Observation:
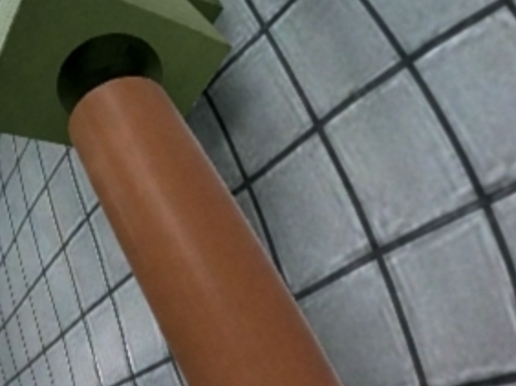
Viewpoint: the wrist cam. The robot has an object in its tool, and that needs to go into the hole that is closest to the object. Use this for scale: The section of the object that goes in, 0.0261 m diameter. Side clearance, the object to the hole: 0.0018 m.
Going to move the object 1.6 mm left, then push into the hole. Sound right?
No. That move goes the wrong way. Tilt the object's rear end 5.2° left and 14.3° towards the camera, pivoting on its leading end. Move the object 1.6 mm right. Then push it straight in.

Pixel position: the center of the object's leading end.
(117, 115)

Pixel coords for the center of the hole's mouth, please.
(110, 81)

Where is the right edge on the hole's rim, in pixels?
(161, 62)

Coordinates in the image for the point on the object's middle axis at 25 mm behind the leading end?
(156, 187)

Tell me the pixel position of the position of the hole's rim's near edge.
(93, 37)

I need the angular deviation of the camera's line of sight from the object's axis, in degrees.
47.4

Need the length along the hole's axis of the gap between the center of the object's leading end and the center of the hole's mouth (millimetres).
17.5

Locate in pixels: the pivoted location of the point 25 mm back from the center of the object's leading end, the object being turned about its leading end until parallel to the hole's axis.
(140, 174)

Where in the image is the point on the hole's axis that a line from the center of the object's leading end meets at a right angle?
(122, 112)

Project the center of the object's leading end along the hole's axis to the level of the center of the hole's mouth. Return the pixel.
(105, 84)
